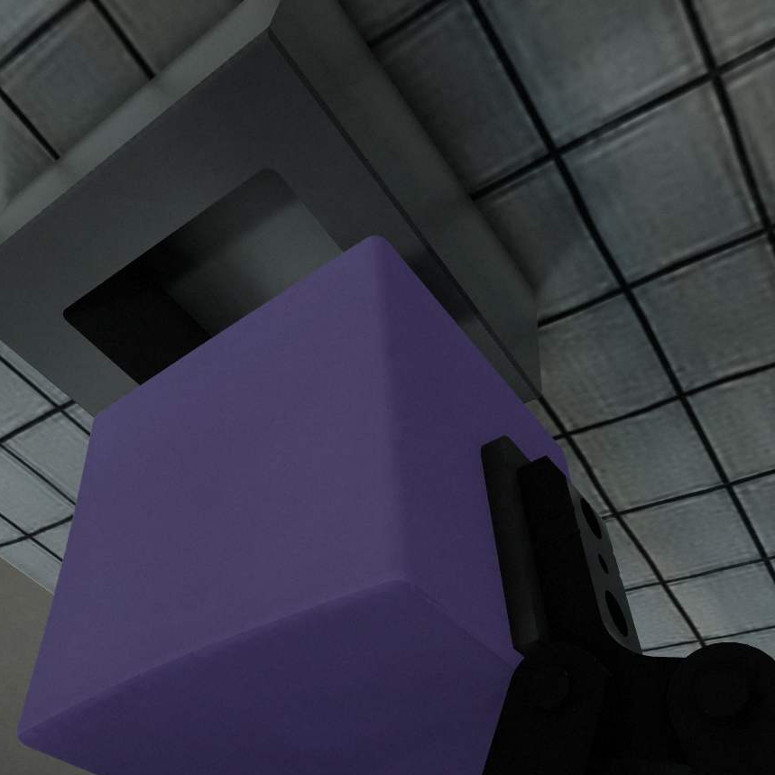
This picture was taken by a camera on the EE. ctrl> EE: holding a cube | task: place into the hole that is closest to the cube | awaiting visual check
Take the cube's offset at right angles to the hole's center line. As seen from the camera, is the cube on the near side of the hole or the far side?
near
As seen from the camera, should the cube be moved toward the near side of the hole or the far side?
far
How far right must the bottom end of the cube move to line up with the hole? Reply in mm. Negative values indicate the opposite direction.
-21.9
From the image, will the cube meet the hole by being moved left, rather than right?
Yes
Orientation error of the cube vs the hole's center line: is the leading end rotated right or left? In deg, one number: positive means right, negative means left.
-8
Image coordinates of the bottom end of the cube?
(332, 432)
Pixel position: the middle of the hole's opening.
(252, 347)
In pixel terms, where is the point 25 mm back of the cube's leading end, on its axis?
(335, 531)
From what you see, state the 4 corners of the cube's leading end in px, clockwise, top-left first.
(88, 414), (377, 224), (566, 450), (304, 566)
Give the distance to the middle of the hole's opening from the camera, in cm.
21.2 cm
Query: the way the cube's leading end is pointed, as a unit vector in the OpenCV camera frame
[0.00, -0.75, 0.66]
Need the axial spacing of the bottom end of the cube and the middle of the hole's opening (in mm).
40.2
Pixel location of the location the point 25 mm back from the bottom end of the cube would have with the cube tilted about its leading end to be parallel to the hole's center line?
(316, 528)
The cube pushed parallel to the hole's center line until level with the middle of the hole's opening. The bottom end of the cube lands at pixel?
(353, 311)
